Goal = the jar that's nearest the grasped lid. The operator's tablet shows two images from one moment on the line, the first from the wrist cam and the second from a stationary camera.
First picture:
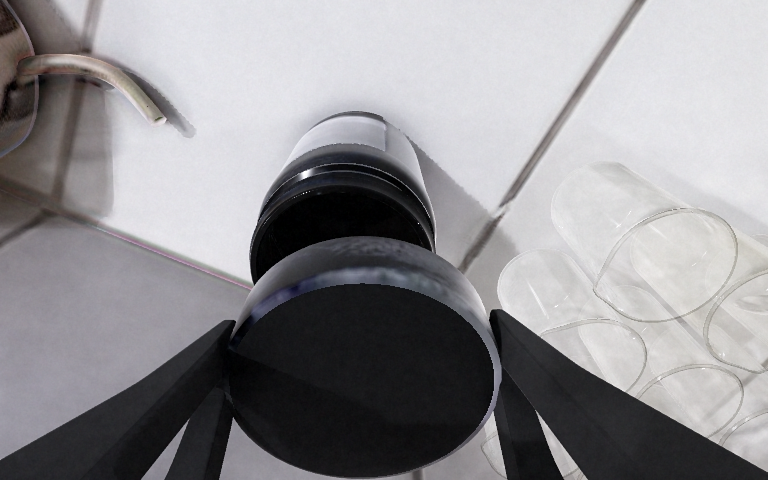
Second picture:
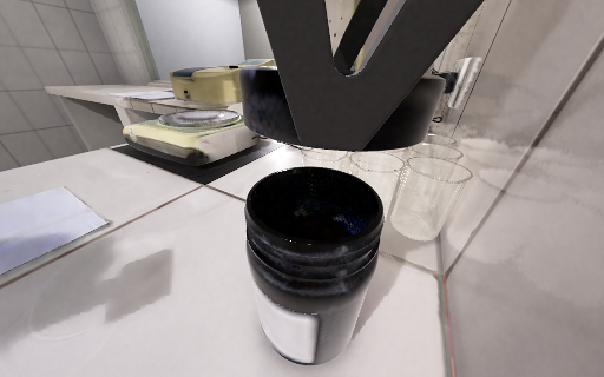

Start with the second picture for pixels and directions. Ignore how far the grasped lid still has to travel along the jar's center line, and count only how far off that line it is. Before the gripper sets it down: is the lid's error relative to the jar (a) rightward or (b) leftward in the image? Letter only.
a
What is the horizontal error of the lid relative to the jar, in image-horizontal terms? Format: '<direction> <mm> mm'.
right 5 mm
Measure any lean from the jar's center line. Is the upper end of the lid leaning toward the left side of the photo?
No
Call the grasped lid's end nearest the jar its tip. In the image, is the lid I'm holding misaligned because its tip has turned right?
No
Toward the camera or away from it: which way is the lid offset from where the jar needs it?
Away
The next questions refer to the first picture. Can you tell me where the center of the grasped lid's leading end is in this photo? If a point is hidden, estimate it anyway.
(364, 344)
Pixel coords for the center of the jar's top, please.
(342, 272)
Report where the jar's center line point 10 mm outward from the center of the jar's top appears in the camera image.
(340, 289)
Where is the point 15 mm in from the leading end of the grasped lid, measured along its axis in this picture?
(362, 387)
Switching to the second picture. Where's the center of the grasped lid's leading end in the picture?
(330, 122)
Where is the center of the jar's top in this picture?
(313, 193)
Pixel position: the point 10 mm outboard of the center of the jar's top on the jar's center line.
(314, 173)
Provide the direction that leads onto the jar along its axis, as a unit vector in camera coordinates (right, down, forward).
[-0.02, 0.85, 0.52]
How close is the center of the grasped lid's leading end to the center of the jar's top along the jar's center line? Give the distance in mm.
28 mm
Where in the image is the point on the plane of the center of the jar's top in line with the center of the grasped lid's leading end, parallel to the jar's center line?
(324, 185)
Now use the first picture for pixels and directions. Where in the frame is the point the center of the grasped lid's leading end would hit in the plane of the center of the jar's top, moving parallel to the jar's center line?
(366, 286)
